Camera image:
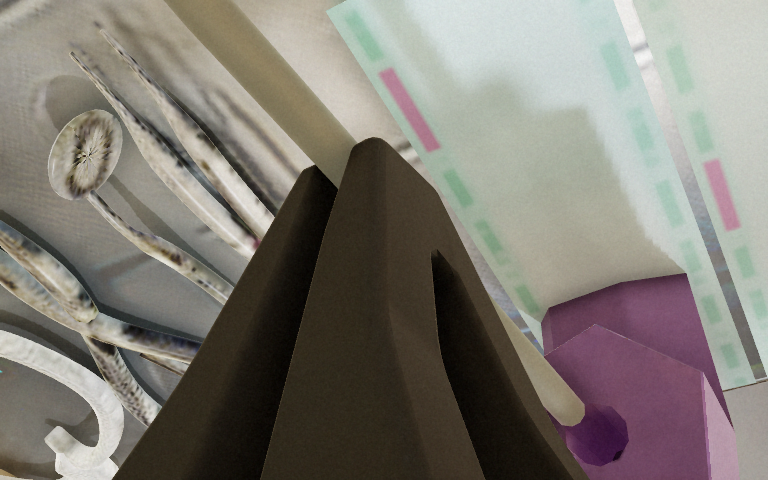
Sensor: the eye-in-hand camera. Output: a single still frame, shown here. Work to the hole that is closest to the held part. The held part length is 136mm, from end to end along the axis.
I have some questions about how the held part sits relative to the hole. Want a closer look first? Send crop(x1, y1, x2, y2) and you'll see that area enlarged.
crop(510, 290, 700, 480)
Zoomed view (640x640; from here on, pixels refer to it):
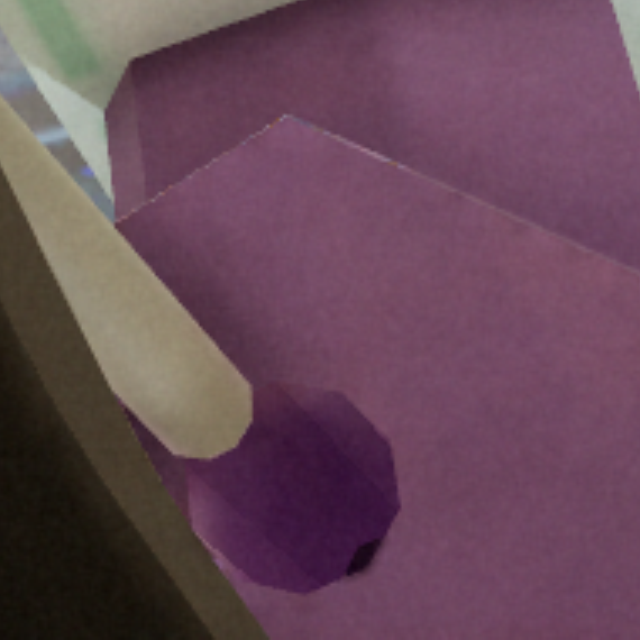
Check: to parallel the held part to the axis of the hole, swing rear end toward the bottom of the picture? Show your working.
Leading end at [208, 416]
10 mm back along its center line: [124, 323]
If it were straight, that would be at [145, 355]
The difference has a component of 37.1 px toward the top of the picture
At about 20.25 px/mm, that's 37.1 / 20.25 = 1.8 mm
Its rear end leans asin(1.8 / 10) = 10° that way, so its leading end points toward the bottom of the picture
Answer: yes
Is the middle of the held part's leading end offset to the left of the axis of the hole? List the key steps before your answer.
Leading end at [208, 416], hole at [290, 485]
Gap along the axis ≈ 7.2 mm
Pushed straight in, it lands at [250, 456]
Its miss has a component of 35.3 px to the left
Scale that way ≈ 19.23 px/mm
Offset = 35.3 / 19.23 = 1.8 mm
Answer: yes
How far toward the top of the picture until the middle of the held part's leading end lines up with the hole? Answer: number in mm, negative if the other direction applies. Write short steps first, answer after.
Leading end at [208, 416], hole at [290, 485]
Gap along the axis ≈ 7.2 mm
Pushed straight in, it lands at [250, 456]
Its miss has a component of 34.3 px toward the top of the picture
Scale that way ≈ 19.12 px/mm
Offset = 34.3 / 19.12 = 1.8 mm
Answer: -1.8
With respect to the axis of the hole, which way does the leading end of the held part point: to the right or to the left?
right
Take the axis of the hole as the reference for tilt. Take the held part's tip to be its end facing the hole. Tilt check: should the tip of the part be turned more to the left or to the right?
left
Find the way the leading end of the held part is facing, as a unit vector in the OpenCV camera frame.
[0.55, 0.58, 0.60]
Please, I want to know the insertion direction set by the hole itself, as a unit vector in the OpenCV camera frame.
[0.48, 0.46, 0.75]
